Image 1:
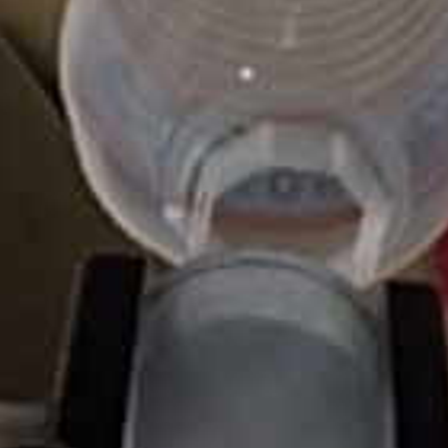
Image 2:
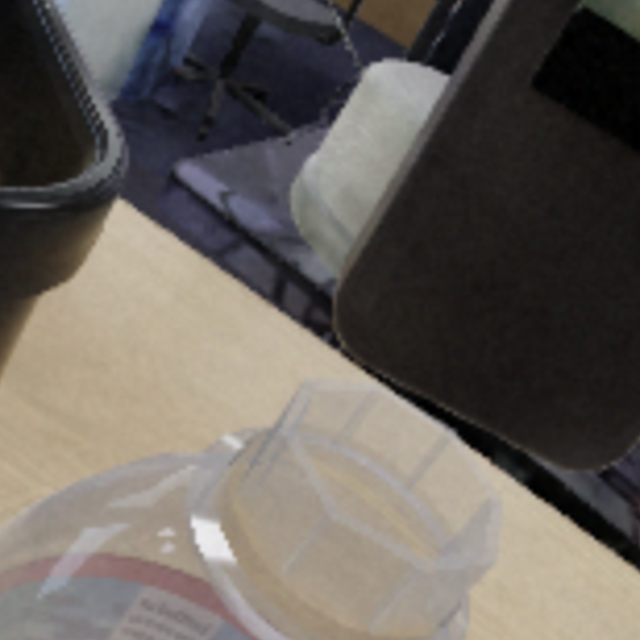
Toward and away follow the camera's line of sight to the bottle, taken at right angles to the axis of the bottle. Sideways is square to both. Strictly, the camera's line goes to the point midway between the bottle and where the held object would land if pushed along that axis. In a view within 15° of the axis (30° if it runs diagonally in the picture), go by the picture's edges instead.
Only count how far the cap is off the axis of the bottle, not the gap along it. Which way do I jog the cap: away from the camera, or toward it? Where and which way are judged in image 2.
toward
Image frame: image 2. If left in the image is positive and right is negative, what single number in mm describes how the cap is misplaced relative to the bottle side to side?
+6.4 mm
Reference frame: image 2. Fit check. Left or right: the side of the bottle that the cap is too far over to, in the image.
Left
